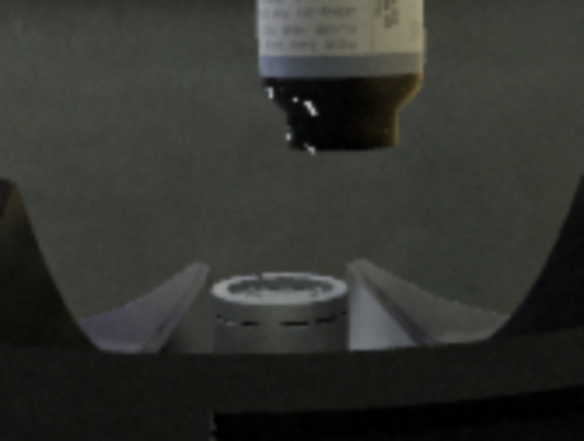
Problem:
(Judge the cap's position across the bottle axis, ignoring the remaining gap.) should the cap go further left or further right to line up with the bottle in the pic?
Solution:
further right

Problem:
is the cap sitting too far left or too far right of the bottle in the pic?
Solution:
too far left
